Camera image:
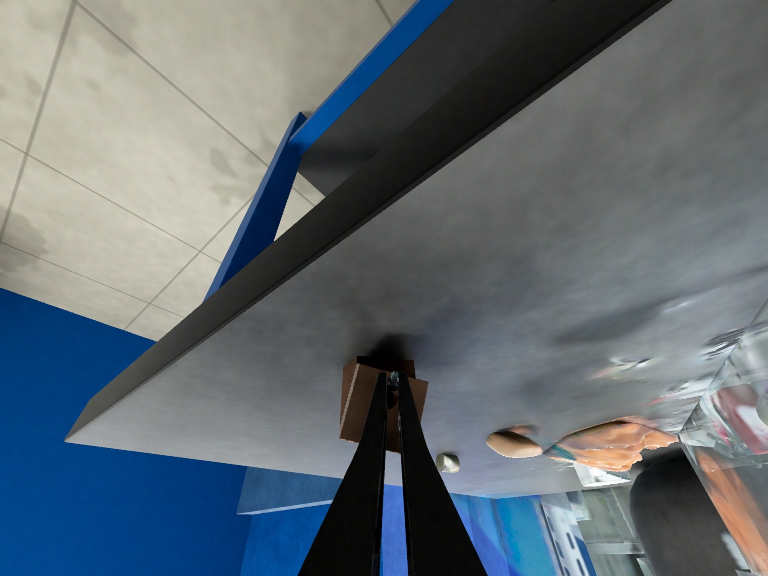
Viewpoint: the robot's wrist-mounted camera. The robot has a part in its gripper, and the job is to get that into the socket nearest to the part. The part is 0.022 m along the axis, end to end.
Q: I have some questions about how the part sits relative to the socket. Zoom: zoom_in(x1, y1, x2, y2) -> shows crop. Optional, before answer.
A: zoom_in(350, 340, 450, 440)
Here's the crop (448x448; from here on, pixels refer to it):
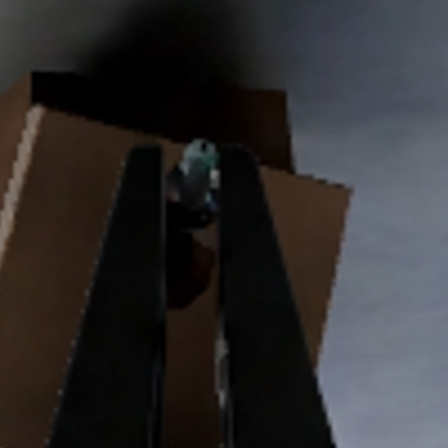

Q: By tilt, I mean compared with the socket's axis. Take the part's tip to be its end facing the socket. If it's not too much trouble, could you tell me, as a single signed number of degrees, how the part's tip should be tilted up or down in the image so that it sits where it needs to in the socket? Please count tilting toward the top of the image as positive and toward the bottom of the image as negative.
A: +13°

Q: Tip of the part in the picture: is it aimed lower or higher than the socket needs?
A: lower

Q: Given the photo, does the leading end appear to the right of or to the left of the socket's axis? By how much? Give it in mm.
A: 1.8 mm right

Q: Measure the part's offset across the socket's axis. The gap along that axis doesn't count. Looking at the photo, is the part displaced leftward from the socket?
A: No

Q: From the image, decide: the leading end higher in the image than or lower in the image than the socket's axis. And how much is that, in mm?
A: 6.2 mm higher

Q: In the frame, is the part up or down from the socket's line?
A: It's up from the line in the frame.

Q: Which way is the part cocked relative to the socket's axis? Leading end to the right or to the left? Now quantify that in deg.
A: 7 degrees right

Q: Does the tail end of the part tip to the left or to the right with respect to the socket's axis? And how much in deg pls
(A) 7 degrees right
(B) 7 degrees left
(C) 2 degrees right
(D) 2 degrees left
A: B
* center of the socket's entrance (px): [163, 256]
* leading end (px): [190, 199]
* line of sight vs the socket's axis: 10 degrees
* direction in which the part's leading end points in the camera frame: [-0.02, 0.47, 0.88]
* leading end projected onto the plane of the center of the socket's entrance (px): [180, 195]
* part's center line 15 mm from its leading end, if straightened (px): [218, 209]
